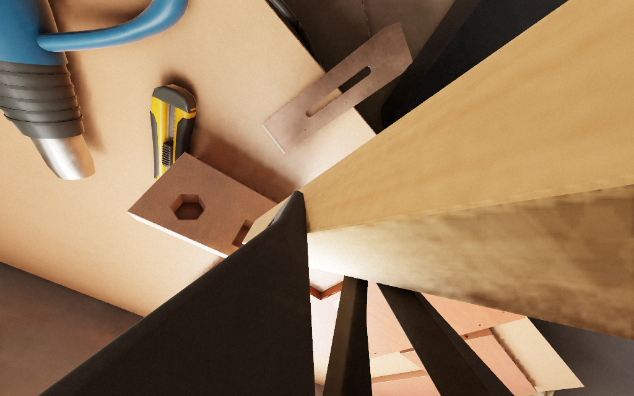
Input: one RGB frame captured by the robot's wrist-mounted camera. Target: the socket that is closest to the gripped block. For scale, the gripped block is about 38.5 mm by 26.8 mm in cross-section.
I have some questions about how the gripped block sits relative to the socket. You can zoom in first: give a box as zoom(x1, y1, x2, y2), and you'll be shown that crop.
zoom(190, 150, 340, 300)
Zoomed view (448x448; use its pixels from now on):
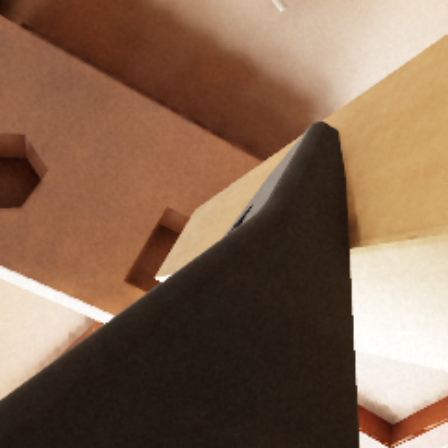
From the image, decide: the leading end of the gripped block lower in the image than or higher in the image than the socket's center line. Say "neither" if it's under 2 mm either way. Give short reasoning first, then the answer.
Leading end at (225, 268), socket at (198, 267)
Gap along the axis ≈ 24.2 mm
Pushed straight in, it lands at (208, 277)
Its miss has a component of 8.8 px toward the bottom of the picture
Scale that way ≈ 2.63 px/mm
Offset = 8.8 / 2.63 = 3.3 mm
Answer: Lower
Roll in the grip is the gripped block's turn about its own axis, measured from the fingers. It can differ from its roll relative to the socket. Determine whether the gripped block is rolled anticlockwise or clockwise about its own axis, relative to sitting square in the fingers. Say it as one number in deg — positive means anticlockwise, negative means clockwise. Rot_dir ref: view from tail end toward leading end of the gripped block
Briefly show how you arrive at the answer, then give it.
Across its leading end, its midline runs from (205, 303) to (243, 234)
Square in the fingers, that would run from (206, 304) to (243, 234)
So it's rolled about 1° clockwise
Answer: -1
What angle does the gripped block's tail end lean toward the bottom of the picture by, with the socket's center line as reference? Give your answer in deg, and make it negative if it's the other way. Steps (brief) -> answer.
Leading end at (225, 268)
50 mm back along its center line: (264, 262)
If it were straight, that would be at (271, 241)
The difference has a component of 20.9 px toward the bottom of the picture
At about 3.58 px/mm, that's 20.9 / 3.58 = 5.8 mm
Its tail end leans asin(5.8 / 50) = 7° that way, so its leading end points toward the top of the picture
Answer: 7
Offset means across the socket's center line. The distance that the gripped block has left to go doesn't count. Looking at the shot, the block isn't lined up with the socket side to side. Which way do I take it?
Left
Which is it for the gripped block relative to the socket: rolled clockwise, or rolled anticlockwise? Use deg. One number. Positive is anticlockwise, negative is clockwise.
-1
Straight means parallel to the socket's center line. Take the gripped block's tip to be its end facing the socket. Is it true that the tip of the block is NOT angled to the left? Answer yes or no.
yes
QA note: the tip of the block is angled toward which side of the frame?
Right
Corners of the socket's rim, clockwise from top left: (167, 206), (264, 255), (230, 330), (123, 281)
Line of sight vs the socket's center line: 14°
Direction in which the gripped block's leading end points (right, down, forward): [-0.45, 0.22, 0.87]
